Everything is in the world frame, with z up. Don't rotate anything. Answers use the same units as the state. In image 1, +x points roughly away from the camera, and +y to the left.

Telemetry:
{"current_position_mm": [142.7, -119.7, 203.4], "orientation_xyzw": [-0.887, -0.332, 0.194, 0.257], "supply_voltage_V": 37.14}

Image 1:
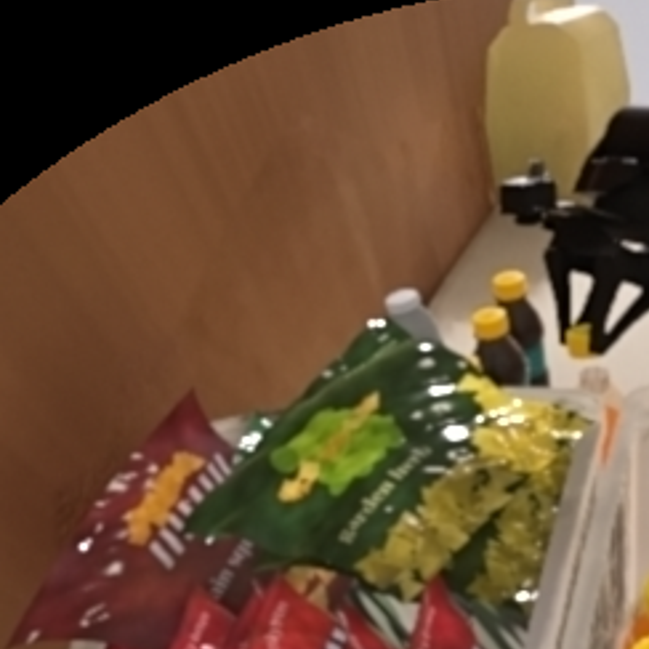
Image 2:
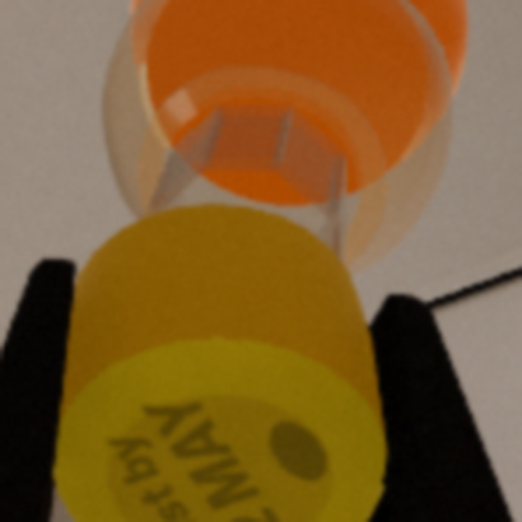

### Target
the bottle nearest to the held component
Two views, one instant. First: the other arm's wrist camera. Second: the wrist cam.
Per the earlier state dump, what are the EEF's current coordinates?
[142.7, -119.7, 203.4]

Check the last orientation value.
[-0.887, -0.332, 0.194, 0.257]
